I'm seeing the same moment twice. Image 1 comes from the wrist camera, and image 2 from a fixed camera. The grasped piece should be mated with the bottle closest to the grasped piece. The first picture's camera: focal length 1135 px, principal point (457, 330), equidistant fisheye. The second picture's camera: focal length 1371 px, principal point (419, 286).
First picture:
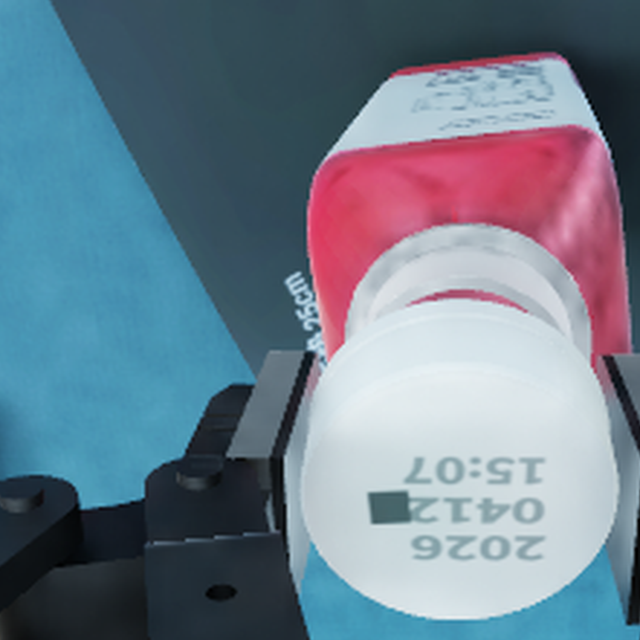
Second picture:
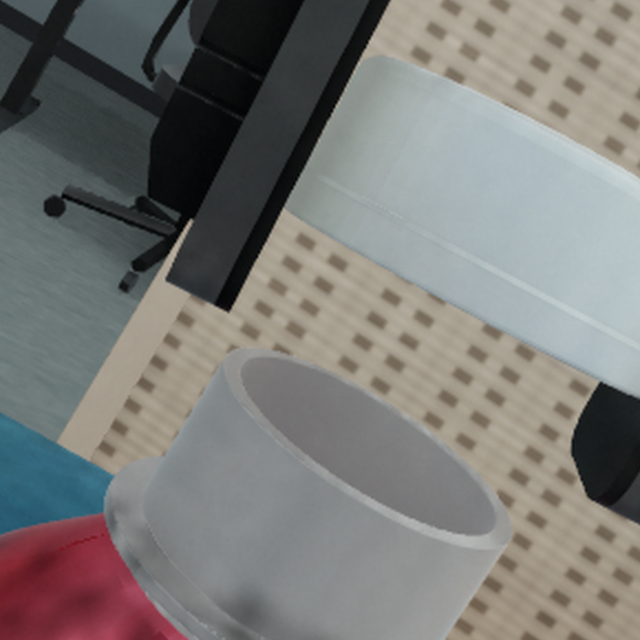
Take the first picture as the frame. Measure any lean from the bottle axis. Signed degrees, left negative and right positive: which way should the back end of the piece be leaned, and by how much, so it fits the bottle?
-4°
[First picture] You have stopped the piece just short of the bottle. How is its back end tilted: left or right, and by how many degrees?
Right, 4°
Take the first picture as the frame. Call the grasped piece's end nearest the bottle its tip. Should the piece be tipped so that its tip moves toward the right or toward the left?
Its tip should move toward the right.
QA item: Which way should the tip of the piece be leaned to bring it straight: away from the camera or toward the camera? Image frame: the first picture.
The tip should be leaned 8° away from the camera.
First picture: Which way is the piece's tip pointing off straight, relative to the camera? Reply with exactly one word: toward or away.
toward
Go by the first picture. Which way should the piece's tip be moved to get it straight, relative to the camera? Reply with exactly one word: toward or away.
away
